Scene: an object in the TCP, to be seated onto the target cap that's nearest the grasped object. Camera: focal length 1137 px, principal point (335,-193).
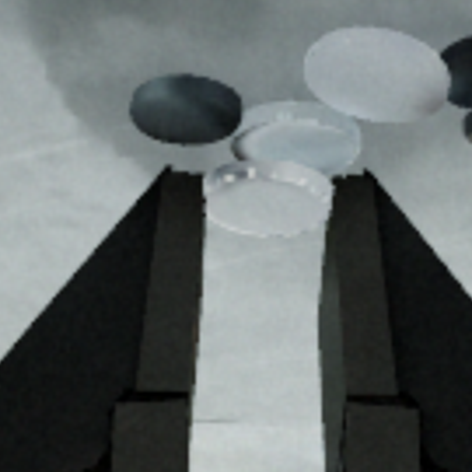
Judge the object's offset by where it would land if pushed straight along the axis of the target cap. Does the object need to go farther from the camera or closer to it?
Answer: Closer to the camera, by 1.8 mm.
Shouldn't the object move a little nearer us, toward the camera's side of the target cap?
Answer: Yes
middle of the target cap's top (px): (294,151)
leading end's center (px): (268,191)
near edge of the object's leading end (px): (268,158)
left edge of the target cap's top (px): (228,149)
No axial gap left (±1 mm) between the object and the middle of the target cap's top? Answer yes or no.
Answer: no
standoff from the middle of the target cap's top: 0.0053 m
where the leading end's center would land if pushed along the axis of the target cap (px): (269,156)
